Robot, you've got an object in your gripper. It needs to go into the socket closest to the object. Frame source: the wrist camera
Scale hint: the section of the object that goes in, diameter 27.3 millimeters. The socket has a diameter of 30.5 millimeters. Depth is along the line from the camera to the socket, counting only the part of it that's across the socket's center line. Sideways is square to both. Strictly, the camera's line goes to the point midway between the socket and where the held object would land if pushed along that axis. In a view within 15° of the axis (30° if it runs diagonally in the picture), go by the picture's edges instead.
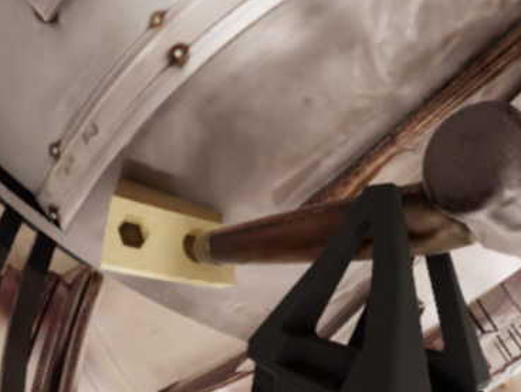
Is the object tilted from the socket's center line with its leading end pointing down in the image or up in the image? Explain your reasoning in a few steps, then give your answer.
Leading end at (206, 248)
50 mm back along its center line: (233, 245)
If it were straight, that would be at (231, 236)
The difference has a component of 8.7 px down in the image
At about 1.42 px/mm, that's 8.7 / 1.42 = 6.1 mm
Its tail end leans asin(6.1 / 50) = 7° that way, so its leading end points up in the image
So: up
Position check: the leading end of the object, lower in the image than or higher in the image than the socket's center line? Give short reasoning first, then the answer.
Leading end at (206, 248), socket at (198, 245)
Gap along the axis ≈ 18.6 mm
Pushed straight in, it lands at (199, 252)
Its miss has a component of 6.8 px down in the image
Scale that way ≈ 1.15 px/mm
Offset = 6.8 / 1.15 = 5.9 mm
So: lower
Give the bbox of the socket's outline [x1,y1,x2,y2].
[182, 228, 213, 262]
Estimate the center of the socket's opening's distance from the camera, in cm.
30.0 cm
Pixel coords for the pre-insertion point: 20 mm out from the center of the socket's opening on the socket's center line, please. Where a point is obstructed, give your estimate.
(206, 241)
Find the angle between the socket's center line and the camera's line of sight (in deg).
22 degrees
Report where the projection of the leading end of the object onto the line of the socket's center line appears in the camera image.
(205, 241)
